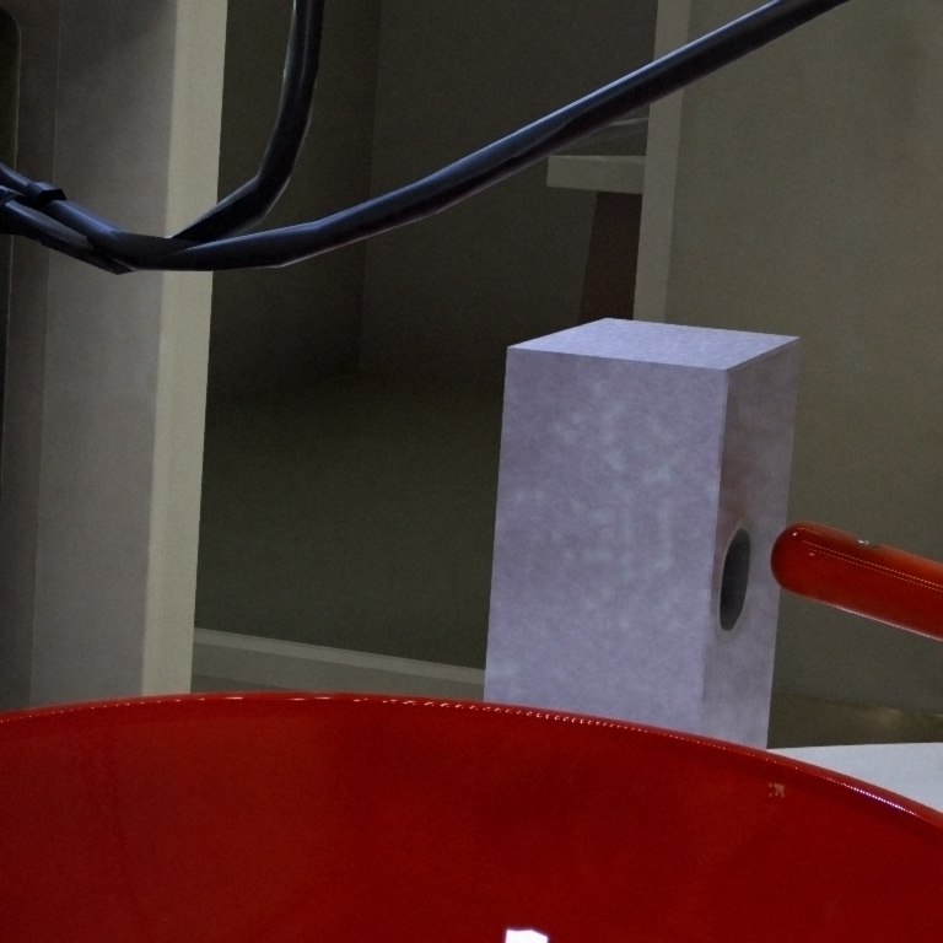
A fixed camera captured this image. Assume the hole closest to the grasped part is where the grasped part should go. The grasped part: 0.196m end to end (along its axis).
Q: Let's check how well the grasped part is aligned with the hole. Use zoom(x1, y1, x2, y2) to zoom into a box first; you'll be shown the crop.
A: zoom(623, 340, 943, 660)
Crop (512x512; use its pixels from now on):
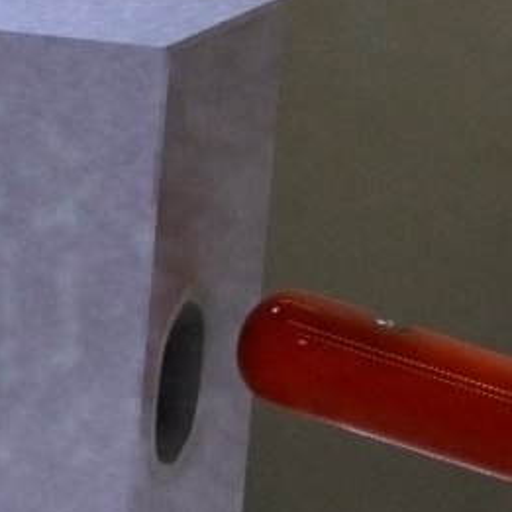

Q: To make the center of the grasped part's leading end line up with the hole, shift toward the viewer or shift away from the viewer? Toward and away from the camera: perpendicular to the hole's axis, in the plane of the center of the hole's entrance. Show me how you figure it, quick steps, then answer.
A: Leading end at (241, 330), hole at (180, 383)
Gap along the axis ≈ 5.3 mm
Pushed straight in, it lands at (196, 324)
Its miss has a component of 9.4 px away from the viewer
Scale that way ≈ 1.72 px/mm
Offset = 9.4 / 1.72 = 5.5 mm
So: Toward

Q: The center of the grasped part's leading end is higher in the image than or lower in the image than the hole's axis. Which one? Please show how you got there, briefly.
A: Leading end at (241, 330), hole at (180, 383)
Gap along the axis ≈ 5.3 mm
Pushed straight in, it lands at (196, 324)
Its miss has a component of 60.2 px toward the top of the picture
Scale that way ≈ 8.49 px/mm
Offset = 60.2 / 8.49 = 7.1 mm
So: Higher

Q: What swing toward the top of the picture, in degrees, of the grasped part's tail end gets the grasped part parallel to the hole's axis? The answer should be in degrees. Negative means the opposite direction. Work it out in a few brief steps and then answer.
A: Leading end at (241, 330)
30 mm back along its center line: (485, 413)
If it were straight, that would be at (495, 362)
The difference has a component of 51.4 px toward the bottom of the picture
At about 8.63 px/mm, that's 51.4 / 8.63 = 6.0 mm
Its tail end leans asin(6.0 / 30) = 12° that way, so its leading end points toward the top of the picture
So: 12

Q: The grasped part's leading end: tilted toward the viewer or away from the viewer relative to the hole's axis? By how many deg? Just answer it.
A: 4 degrees toward

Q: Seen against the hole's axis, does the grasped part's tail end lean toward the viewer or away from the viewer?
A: Away
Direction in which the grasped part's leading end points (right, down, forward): [-0.92, -0.31, 0.25]
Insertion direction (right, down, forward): [-0.94, -0.11, 0.31]
